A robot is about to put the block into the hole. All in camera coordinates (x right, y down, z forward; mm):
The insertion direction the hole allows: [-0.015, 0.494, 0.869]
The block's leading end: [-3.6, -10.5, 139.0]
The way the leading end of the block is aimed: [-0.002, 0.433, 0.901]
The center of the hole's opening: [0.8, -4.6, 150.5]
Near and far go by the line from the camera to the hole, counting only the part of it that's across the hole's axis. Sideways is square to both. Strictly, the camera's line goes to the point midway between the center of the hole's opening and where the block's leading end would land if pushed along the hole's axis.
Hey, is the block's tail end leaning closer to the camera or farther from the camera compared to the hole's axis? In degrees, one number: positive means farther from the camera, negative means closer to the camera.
-3.9

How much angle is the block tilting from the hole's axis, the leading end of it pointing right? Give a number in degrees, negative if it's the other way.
0.7

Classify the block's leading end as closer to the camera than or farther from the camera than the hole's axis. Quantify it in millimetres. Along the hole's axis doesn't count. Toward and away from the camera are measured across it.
Closer, 1 mm

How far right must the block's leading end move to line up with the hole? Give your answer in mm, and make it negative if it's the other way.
5
